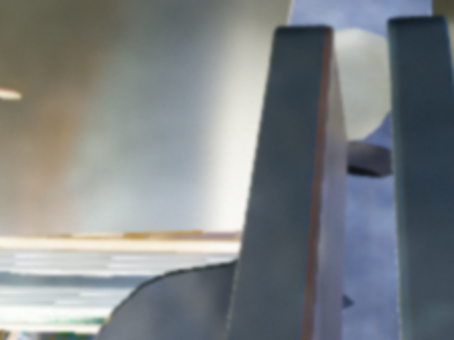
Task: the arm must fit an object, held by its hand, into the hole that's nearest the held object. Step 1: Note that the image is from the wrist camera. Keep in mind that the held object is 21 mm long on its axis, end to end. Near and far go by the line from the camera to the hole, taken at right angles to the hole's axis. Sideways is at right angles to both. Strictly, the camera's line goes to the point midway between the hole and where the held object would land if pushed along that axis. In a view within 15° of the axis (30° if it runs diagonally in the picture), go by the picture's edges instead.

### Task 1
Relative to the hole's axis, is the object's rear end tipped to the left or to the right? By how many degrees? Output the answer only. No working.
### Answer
8.9° left
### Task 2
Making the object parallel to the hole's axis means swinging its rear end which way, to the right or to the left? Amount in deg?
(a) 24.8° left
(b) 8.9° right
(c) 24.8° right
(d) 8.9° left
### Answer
b
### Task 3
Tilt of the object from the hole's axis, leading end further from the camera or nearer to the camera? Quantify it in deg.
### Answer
15.7° nearer
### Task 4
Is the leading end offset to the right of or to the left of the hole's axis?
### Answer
Left
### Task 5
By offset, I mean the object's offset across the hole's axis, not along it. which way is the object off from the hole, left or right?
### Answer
left
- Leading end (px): (345, 139)
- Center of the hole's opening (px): (350, 157)
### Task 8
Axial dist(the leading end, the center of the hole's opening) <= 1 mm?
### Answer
No
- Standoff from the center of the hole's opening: 7.7 mm
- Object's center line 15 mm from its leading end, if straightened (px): (360, 97)
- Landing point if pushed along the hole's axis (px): (340, 155)
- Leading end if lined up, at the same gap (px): (357, 140)
